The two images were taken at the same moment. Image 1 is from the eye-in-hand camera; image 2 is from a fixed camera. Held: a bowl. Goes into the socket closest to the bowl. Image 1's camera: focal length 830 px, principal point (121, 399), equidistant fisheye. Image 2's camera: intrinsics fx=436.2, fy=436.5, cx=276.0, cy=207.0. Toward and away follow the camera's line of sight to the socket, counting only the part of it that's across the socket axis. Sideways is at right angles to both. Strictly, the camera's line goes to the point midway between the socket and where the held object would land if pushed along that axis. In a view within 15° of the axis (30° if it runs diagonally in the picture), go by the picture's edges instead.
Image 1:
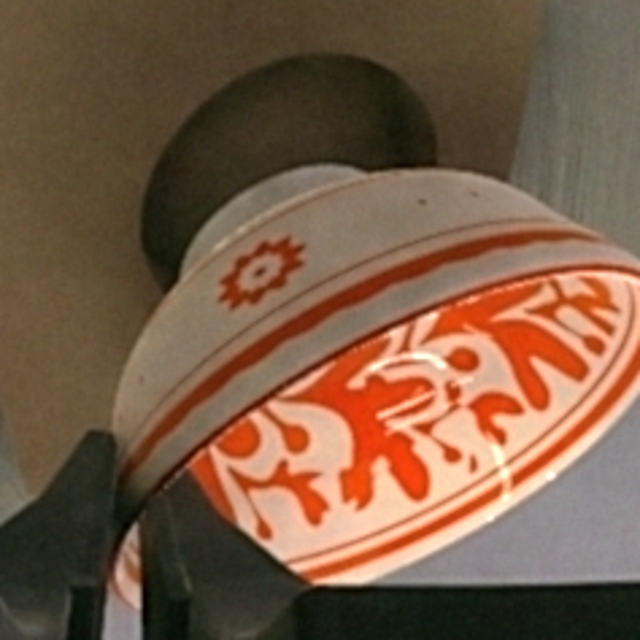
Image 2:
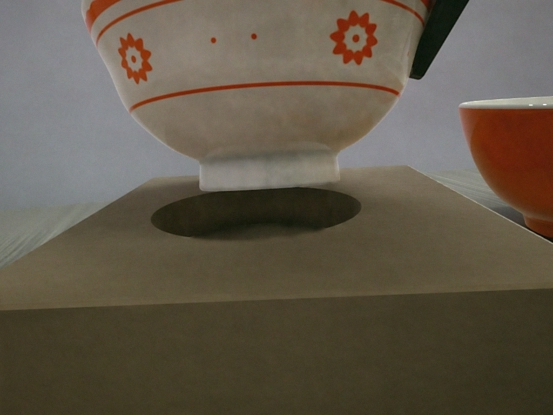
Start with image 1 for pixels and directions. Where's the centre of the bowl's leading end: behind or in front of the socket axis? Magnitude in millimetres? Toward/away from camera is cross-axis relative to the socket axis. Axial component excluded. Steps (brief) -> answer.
Image 1: leading end at (287, 252), socket at (298, 203)
Image 2: leading end at (270, 186), socket at (256, 207)
Let g be the gap along the axis, d the offset away from image 1's camera, and s the offset to the right in image 1
s ≈ -8.2 mm
In image 1 it looks 7.0 mm out along the axis: 0.68 g + 0.73 d + 0.02 s = 7.0
In image 2 it looks 7.2 mm out along the axis: 0.97 g + 0.21 d - 0.1 s = 7.2
Solving: g = 5.6 mm, d = 4.6 mm
=> Behind, 4.6 mm

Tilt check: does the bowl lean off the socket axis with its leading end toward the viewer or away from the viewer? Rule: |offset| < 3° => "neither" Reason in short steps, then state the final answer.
If it were straight, the bowl would be seen about 45° from end-on
It's seen about 54° from end-on
Its tail end leans 54 - 45 = 9° away from the viewer, so its leading end points toward the viewer
=> Toward

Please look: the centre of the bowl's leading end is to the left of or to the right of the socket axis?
Left
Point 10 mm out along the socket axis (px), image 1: (318, 229)
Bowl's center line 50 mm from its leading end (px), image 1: (390, 442)
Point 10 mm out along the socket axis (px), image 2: (255, 178)
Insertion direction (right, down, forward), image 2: [0.05, 0.97, 0.24]
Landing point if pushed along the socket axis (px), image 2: (271, 201)
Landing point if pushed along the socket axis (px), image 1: (277, 237)

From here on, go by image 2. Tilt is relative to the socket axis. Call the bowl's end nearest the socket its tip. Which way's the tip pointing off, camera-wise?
Toward the camera.

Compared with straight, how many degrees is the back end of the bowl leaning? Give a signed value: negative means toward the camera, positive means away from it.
+10°
